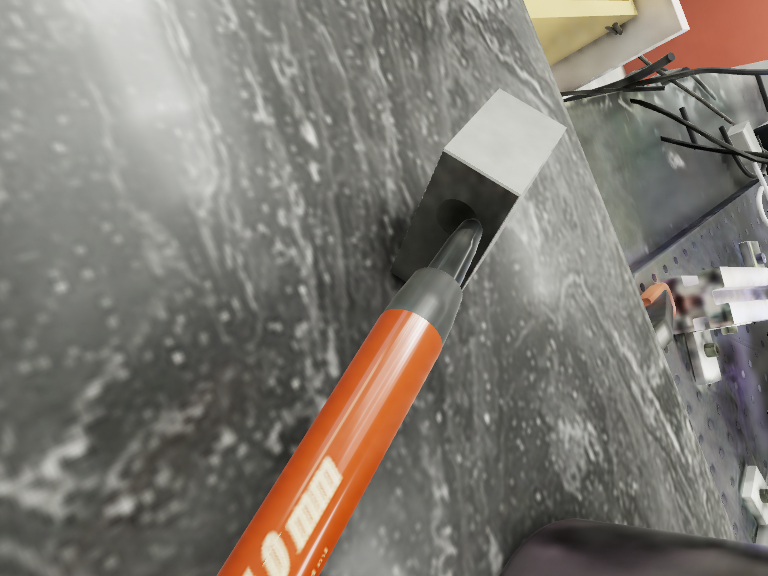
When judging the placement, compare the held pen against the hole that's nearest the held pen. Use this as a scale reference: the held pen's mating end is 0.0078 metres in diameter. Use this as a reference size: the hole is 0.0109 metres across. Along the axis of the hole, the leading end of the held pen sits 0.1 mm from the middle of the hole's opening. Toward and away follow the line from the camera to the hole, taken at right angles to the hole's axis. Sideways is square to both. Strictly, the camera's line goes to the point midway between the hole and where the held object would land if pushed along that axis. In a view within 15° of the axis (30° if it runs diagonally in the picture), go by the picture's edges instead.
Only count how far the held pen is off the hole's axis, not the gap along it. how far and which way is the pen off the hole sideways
3.8 mm right
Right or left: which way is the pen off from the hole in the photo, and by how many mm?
Right, 3.8 mm
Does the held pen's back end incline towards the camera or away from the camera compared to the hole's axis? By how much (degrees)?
1° away
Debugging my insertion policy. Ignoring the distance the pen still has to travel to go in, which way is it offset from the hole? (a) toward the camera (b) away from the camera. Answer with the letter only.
a
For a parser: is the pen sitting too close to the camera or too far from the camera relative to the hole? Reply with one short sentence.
It is too close to the camera.
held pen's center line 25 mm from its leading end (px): [433, 294]
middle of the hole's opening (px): [456, 219]
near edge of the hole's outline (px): [467, 204]
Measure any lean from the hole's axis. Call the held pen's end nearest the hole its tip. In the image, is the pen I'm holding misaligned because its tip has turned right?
No
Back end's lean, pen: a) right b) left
a
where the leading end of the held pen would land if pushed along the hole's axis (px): [475, 221]
